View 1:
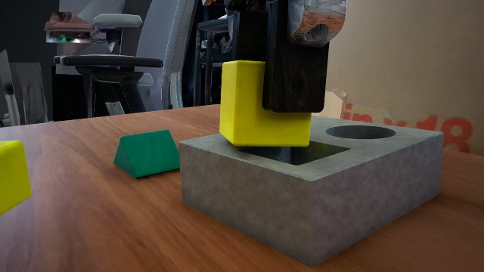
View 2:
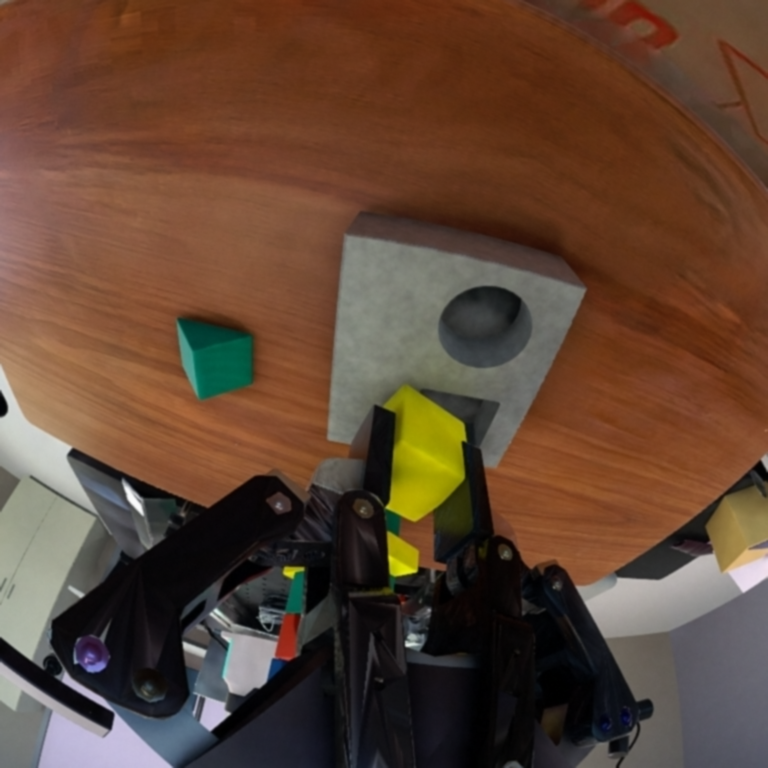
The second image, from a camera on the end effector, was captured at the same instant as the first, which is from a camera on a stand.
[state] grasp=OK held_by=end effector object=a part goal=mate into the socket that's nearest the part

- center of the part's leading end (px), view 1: (261, 140)
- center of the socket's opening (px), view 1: (293, 149)
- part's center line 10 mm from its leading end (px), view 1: (262, 114)
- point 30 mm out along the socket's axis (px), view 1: (293, 67)
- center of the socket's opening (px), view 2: (450, 424)
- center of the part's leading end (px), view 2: (410, 427)
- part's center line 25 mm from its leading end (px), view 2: (408, 476)
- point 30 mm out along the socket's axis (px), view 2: (452, 490)
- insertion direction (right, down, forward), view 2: [0.10, -0.64, 0.76]
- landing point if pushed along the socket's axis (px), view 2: (411, 423)
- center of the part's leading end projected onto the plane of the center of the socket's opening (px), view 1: (261, 144)

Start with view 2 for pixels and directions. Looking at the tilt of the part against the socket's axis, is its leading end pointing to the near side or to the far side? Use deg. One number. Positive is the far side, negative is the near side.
6

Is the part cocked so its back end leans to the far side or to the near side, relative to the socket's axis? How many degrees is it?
near side, 6 deg

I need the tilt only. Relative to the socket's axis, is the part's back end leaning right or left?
right

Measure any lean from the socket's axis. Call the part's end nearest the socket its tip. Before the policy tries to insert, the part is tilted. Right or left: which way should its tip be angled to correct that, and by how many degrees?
Right, 2 degrees

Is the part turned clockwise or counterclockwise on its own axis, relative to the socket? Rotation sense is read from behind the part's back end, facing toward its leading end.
clockwise

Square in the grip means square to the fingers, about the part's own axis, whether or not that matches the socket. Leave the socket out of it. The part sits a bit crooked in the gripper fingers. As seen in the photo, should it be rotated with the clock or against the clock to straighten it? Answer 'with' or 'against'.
against

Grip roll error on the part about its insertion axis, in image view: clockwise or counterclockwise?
clockwise
